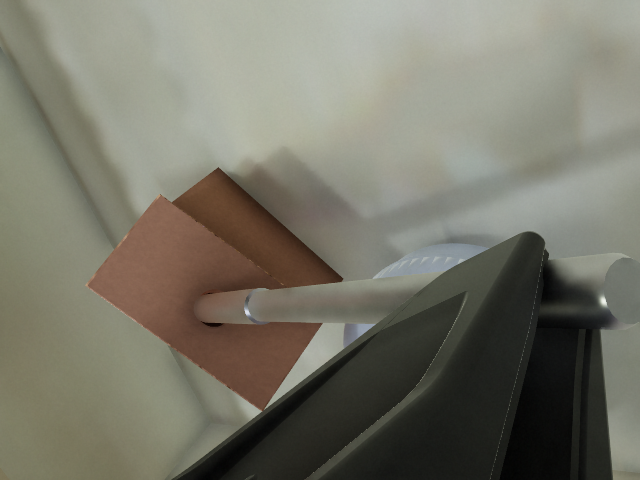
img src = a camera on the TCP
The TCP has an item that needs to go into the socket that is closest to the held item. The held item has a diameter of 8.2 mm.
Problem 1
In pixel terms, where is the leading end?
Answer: (207, 308)

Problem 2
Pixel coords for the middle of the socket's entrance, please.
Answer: (214, 308)

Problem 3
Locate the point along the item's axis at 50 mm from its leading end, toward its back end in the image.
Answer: (262, 306)

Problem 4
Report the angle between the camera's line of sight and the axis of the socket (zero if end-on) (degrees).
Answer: 5.0°

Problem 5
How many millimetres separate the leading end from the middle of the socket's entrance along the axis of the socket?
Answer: Can't tell exactly from nearly end-on: probably 0 to 6 mm. A look from the side would settle it.

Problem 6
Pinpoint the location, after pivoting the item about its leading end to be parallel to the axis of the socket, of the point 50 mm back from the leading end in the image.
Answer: (219, 294)

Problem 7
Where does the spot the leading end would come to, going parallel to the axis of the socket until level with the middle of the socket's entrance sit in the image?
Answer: (207, 308)

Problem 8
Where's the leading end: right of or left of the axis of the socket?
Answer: left

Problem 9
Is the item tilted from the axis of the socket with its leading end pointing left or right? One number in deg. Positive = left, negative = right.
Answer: 11.2

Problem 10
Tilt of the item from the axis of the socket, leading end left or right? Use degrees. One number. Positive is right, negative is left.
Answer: -11.2

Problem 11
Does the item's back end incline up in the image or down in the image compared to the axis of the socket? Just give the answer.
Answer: down

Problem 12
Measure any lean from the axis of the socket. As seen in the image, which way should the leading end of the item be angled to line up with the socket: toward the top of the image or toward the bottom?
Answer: bottom
